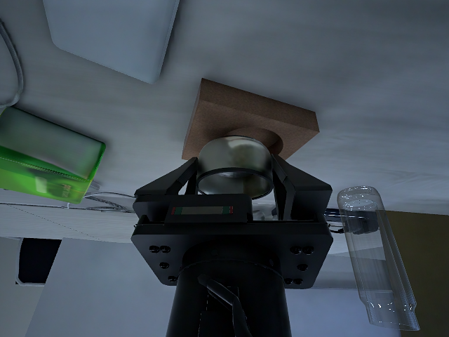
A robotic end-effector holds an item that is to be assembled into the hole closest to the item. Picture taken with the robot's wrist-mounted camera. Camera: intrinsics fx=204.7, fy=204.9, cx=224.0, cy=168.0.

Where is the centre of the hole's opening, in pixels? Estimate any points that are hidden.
[249, 148]
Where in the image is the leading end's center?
[234, 153]
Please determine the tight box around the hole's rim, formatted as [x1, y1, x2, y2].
[216, 127, 283, 164]
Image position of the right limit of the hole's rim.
[282, 147]
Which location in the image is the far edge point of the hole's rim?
[248, 164]
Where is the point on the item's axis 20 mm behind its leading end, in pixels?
[234, 171]
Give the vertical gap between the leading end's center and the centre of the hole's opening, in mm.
15.1
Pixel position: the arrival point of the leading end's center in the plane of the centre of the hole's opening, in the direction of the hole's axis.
[234, 141]
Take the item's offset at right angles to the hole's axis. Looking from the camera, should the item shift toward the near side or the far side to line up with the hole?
Far side
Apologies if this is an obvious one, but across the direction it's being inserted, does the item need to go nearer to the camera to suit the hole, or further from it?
further
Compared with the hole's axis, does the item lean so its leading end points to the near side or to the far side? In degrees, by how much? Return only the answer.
1 degree to the far side
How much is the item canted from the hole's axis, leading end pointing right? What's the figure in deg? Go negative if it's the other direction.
0
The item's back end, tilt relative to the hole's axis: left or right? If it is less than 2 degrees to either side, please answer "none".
none
